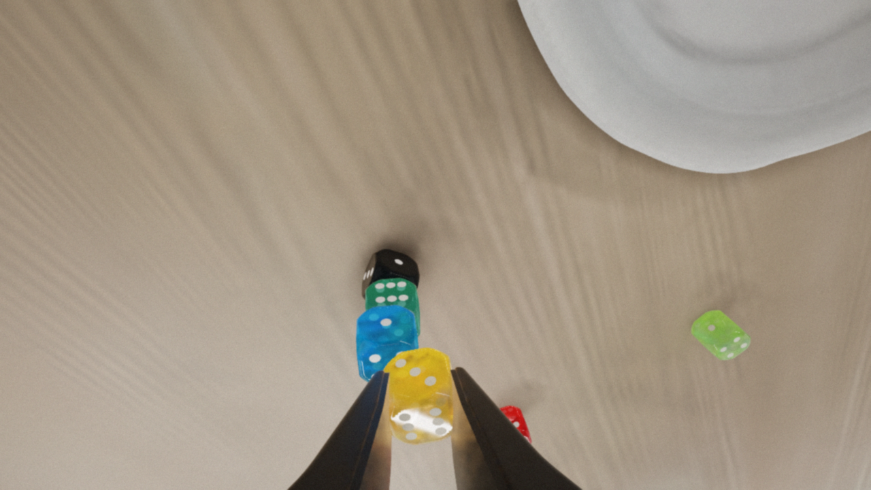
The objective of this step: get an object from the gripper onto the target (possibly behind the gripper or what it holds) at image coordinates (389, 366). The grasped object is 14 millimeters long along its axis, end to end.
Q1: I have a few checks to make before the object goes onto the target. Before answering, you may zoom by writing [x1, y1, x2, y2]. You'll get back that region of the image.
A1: [320, 260, 540, 480]
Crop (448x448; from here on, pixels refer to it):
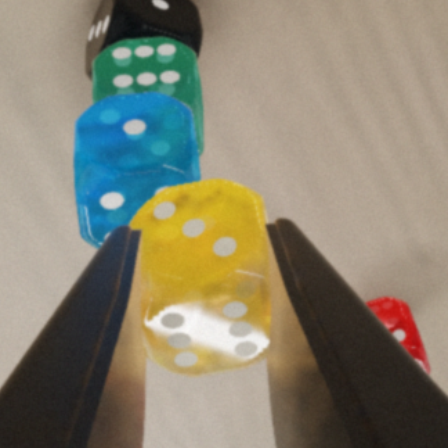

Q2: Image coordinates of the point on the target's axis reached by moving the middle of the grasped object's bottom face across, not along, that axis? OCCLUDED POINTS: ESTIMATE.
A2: (142, 232)

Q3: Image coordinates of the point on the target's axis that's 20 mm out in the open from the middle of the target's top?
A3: (152, 385)

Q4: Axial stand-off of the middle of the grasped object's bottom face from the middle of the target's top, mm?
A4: 2.2 mm

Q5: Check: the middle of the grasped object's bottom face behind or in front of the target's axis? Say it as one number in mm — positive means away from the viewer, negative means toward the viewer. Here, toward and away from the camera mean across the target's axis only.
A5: -0.1

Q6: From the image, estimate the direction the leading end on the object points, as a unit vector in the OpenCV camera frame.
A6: [-0.06, -0.50, 0.86]

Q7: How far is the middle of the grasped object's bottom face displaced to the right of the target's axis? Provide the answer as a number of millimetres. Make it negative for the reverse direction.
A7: 7.0

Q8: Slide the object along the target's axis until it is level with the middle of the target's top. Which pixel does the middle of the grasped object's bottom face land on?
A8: (203, 207)

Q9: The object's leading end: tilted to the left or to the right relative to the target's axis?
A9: Right

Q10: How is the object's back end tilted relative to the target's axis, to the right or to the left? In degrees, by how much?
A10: 5° left

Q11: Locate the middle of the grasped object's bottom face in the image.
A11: (205, 222)

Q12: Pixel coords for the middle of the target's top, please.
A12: (141, 217)

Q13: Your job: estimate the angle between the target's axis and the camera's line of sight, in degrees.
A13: 47
